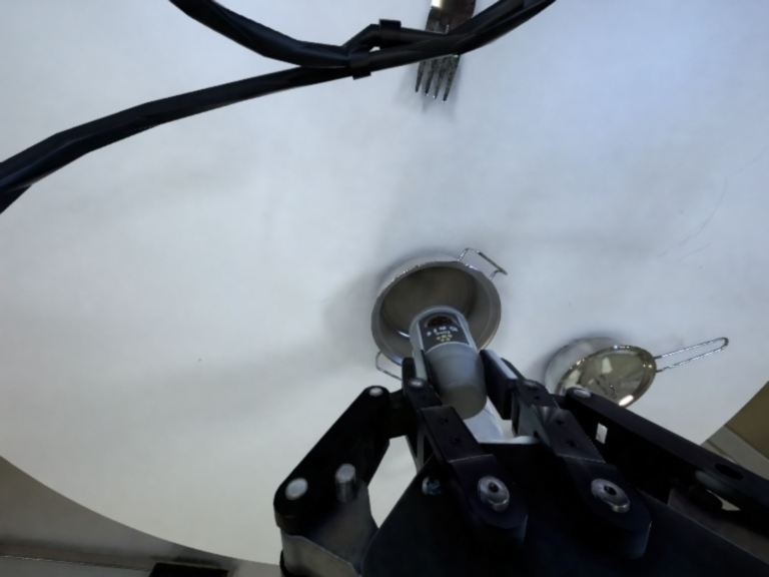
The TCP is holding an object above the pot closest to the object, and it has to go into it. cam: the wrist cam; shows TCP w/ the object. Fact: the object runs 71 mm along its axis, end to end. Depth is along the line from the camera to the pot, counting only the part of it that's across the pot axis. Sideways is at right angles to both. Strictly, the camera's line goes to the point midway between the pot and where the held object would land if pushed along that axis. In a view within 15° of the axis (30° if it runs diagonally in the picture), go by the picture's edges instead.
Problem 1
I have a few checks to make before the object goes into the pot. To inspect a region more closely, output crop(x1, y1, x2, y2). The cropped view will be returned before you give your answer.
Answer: crop(320, 180, 570, 430)
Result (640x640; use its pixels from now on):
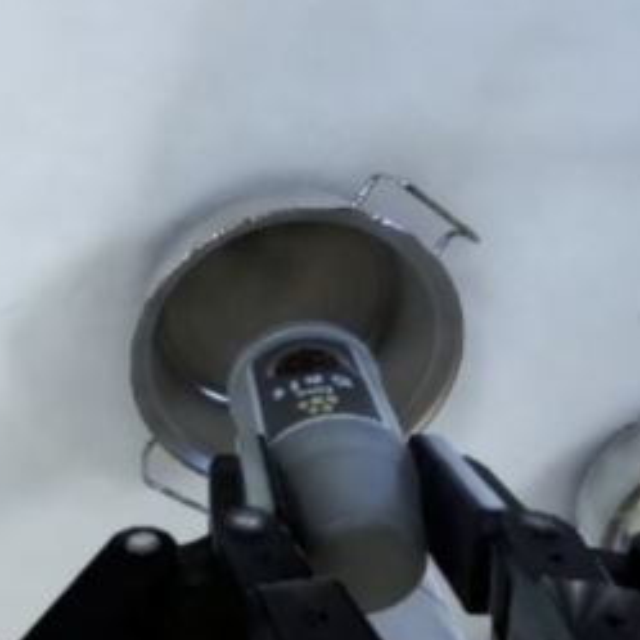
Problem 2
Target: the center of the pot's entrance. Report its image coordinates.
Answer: [297, 365]
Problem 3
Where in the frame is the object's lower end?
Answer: [301, 385]
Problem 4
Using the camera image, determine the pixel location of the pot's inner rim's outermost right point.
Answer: [456, 304]
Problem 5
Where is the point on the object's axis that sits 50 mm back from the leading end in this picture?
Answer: [338, 499]
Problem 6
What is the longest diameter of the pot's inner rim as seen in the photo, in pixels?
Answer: 329 px
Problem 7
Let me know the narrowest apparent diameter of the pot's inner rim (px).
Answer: 269 px
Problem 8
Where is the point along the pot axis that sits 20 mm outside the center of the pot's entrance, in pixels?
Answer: [314, 405]
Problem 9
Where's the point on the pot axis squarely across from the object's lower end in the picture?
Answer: [300, 371]
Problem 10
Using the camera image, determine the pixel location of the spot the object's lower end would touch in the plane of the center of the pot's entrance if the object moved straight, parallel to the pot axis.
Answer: [298, 378]
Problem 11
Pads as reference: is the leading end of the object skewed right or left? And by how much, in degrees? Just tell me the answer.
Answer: 0°
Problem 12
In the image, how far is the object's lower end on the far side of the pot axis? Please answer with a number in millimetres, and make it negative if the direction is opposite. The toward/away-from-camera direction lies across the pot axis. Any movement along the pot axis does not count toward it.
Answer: 4.9
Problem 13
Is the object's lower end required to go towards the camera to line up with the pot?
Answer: yes
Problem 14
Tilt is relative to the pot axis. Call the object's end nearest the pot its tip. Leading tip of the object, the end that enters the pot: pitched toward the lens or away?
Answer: Away
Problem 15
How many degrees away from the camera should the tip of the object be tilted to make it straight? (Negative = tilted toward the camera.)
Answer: -5°
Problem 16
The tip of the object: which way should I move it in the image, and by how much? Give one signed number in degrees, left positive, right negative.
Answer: 2°
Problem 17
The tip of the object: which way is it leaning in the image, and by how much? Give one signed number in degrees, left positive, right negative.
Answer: -2°
